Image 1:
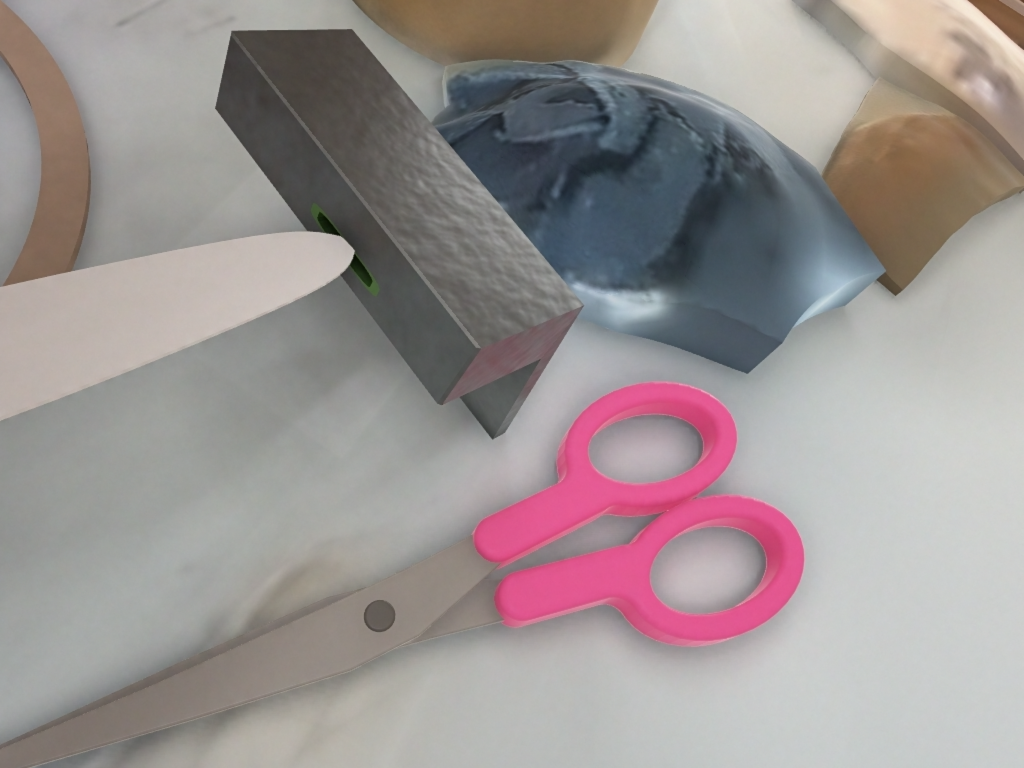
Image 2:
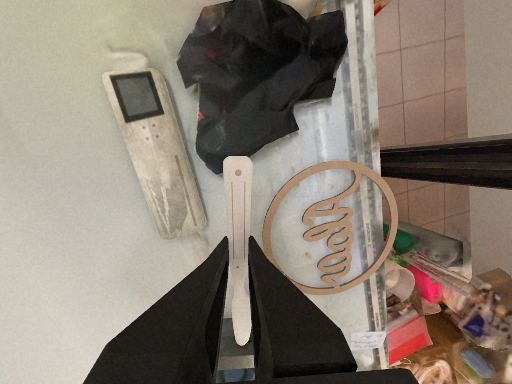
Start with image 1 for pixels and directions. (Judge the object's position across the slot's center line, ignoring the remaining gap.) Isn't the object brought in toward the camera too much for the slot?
Yes

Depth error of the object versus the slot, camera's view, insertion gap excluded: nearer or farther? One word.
nearer

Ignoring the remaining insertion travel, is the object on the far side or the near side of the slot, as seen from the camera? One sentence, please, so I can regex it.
It is on the near side.

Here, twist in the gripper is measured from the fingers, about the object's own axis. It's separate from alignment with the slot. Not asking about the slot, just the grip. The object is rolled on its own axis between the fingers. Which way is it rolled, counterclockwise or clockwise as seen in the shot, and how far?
Counterclockwise, 7°

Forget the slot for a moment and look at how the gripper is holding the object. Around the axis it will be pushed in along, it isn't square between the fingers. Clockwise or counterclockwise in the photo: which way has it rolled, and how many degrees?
counterclockwise, 7 degrees

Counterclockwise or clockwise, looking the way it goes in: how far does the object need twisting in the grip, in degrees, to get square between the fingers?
clockwise, 7 degrees

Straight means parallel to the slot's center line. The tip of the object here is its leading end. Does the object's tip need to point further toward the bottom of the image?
Yes

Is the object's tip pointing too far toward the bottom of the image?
No

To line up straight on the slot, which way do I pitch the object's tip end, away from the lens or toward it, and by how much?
Toward the lens, 2°

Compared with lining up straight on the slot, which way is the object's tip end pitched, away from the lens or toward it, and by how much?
Away from the lens, 2°

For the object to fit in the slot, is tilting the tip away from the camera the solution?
No

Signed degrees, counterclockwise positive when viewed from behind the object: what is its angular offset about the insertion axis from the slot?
+6
